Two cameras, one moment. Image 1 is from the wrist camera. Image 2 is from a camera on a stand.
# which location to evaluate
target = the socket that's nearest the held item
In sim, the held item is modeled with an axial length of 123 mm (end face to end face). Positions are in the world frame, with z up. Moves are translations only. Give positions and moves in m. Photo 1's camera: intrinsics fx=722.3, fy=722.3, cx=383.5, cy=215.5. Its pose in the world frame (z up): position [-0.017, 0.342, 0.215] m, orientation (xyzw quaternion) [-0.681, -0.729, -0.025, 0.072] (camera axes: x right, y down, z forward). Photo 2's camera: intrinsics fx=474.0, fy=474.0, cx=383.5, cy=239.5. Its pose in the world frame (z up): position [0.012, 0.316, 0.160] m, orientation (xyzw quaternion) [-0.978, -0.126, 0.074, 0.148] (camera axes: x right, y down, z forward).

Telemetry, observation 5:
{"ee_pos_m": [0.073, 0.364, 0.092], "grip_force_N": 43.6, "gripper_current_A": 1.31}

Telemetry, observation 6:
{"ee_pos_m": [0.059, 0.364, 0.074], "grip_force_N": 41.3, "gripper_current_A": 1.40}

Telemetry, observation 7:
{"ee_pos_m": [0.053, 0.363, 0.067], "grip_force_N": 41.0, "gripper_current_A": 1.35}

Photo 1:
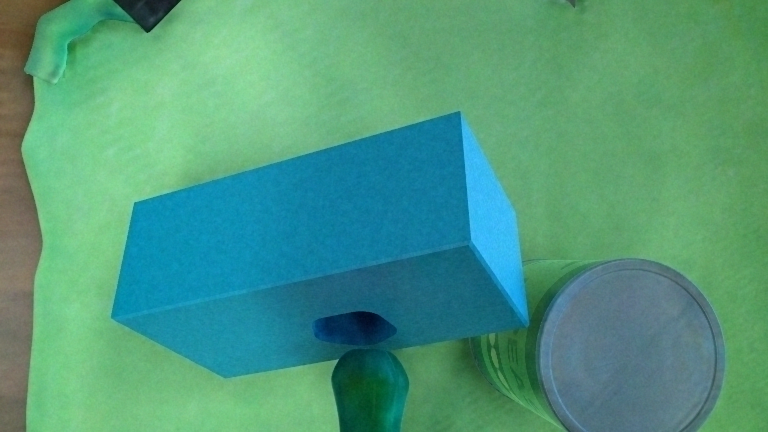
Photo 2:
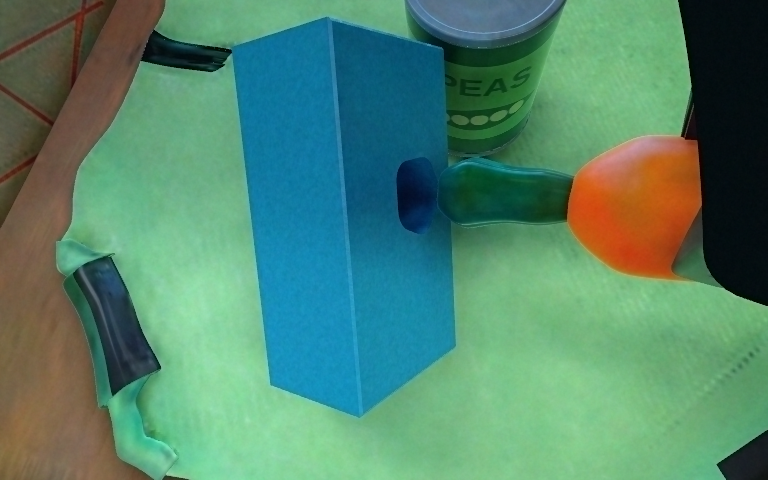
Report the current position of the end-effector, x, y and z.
[0.053, 0.363, 0.067]

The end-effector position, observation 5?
[0.073, 0.364, 0.092]

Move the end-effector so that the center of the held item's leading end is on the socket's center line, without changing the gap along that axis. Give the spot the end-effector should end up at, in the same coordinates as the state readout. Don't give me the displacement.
[0.050, 0.359, 0.072]
